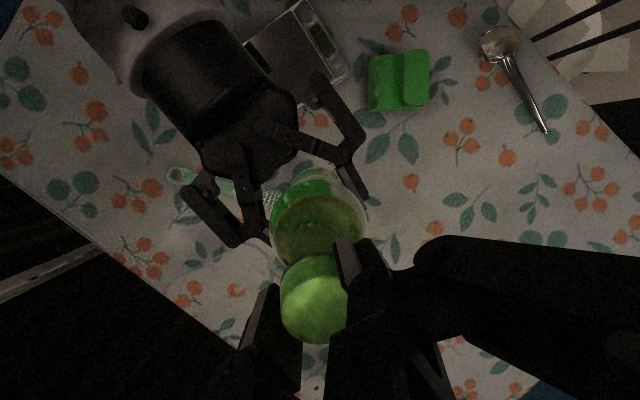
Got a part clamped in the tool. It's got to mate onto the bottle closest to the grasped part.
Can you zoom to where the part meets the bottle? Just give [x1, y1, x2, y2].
[280, 200, 410, 330]
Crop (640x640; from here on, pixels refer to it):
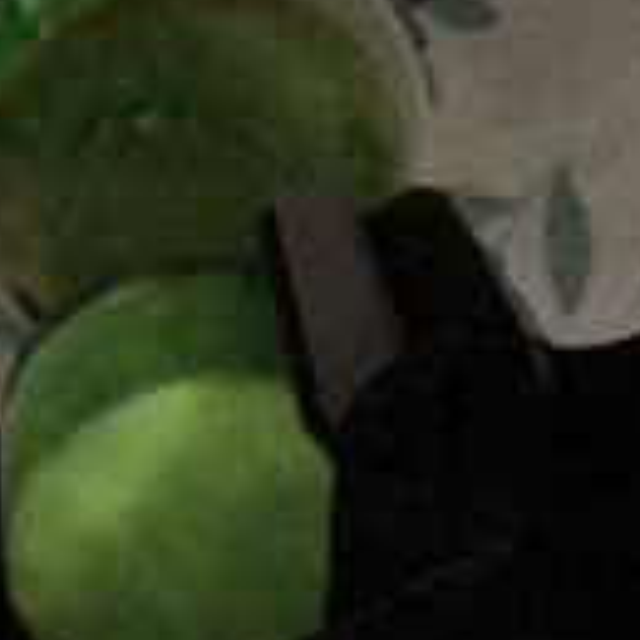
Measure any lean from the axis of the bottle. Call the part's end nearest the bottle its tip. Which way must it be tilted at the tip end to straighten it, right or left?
right
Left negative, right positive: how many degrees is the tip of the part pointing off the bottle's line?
-7°
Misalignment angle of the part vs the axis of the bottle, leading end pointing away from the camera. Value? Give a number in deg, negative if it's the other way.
-10
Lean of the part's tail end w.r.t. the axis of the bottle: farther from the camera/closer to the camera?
farther
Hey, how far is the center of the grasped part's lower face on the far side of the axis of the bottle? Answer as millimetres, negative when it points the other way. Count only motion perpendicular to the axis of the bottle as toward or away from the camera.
2.6
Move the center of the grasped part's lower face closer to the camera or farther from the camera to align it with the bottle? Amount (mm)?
closer, 2.6 mm
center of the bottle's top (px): (186, 303)
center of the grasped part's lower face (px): (187, 416)
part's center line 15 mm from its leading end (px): (210, 540)
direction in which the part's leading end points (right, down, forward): [-0.12, -0.34, 0.93]
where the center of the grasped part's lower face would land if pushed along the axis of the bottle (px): (188, 329)
